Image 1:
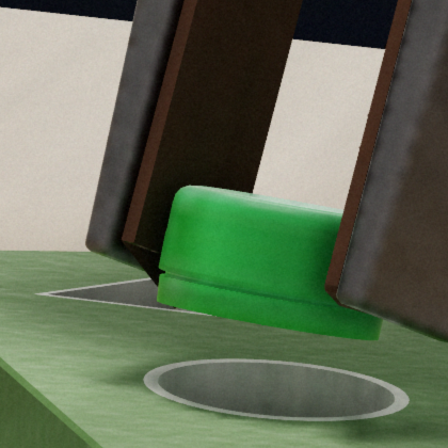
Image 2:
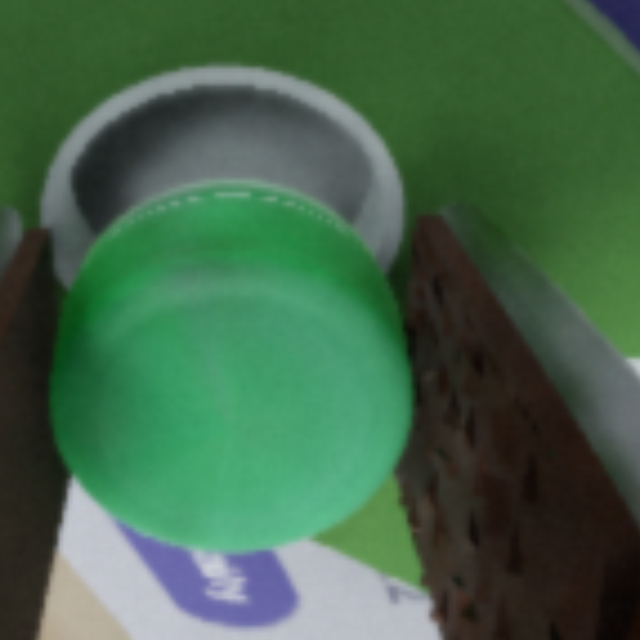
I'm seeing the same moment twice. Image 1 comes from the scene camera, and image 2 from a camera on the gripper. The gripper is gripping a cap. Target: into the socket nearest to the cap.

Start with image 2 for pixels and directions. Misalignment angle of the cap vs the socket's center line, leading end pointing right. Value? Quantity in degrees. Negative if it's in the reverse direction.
0
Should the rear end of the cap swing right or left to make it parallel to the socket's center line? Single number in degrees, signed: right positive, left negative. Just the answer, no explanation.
0
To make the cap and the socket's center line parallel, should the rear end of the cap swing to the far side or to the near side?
Far side
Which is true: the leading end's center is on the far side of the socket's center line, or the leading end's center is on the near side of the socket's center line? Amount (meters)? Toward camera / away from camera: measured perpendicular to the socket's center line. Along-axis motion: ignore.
0.0040 m to the far side
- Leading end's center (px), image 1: [267, 320]
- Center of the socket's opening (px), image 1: [276, 389]
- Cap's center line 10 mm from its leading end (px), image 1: [281, 243]
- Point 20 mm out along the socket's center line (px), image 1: [288, 238]
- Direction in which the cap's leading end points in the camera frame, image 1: [-0.17, 0.98, 0.00]
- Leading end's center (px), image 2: [229, 326]
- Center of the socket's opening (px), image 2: [223, 227]
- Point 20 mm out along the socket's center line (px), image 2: [227, 374]
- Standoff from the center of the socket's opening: 0.0098 m
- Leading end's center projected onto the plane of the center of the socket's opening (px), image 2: [227, 259]
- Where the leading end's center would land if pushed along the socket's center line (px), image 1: [261, 394]
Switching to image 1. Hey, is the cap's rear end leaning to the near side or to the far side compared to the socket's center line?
Far side
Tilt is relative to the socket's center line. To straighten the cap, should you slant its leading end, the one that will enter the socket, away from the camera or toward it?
away
